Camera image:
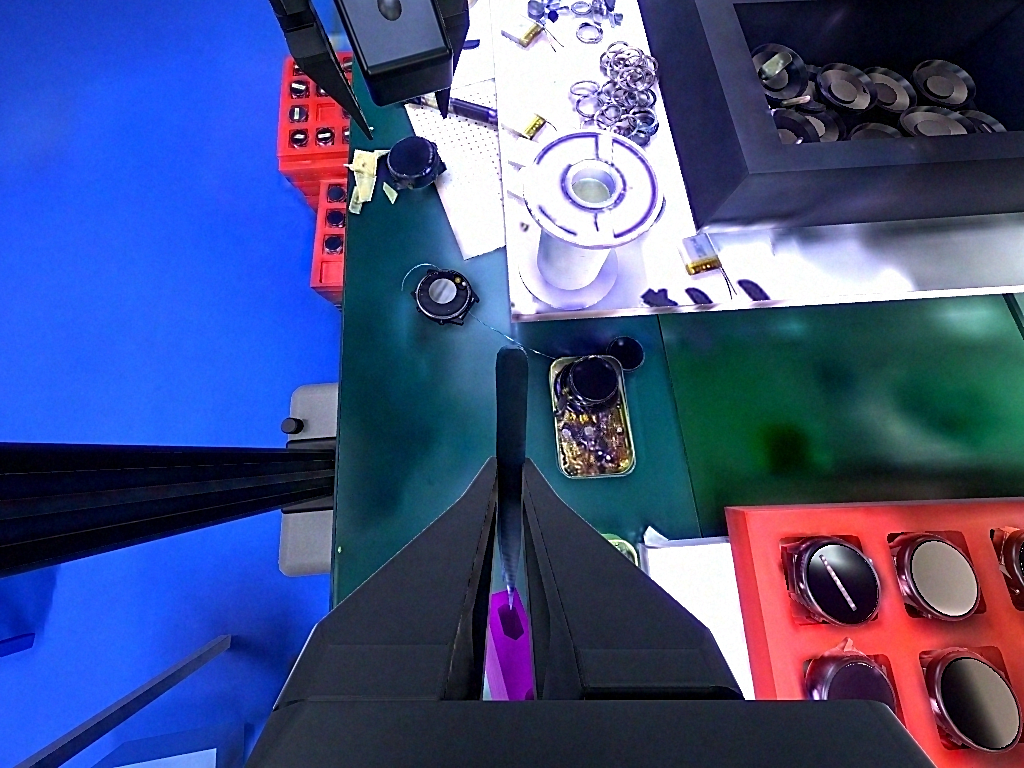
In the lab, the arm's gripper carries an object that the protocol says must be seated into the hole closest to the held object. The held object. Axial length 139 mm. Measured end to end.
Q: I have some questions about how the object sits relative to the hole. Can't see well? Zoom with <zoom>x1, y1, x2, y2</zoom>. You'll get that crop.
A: <zoom>410, 470, 610, 670</zoom>
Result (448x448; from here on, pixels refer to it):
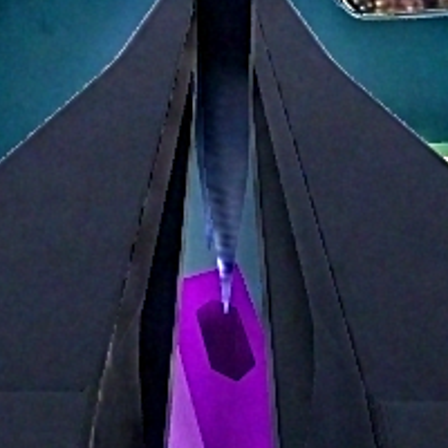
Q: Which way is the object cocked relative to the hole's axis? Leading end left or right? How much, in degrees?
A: 0°
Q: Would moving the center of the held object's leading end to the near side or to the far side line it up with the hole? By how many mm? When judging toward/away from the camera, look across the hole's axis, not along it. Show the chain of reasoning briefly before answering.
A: Leading end at (217, 278), hole at (224, 337)
Gap along the axis ≈ 10.1 mm
Pushed straight in, it lands at (216, 311)
Its miss has a component of 26.1 px to the far side
Scale that way ≈ 4.42 px/mm
Offset = 26.1 / 4.42 = 5.9 mm
=> near side, 5.9 mm
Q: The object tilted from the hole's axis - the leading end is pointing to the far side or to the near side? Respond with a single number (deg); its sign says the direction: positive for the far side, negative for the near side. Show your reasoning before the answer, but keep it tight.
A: Leading end at (217, 278)
50 mm back along its center line: (220, 151)
If it were straight, that would be at (224, 94)
The difference has a component of 48.7 px to the near side
At about 3.66 px/mm, that's 48.7 / 3.66 = 13.3 mm
Its rear end leans asin(13.3 / 50) = 15° that way, so its leading end points to the far side
=> 15
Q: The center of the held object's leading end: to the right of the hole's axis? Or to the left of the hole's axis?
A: left
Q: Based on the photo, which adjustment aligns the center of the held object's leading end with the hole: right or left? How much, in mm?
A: right, 2.2 mm
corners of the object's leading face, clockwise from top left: (206, 247), (210, 246), (228, 310), (224, 312)
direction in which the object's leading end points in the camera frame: [-0.02, 0.85, 0.53]
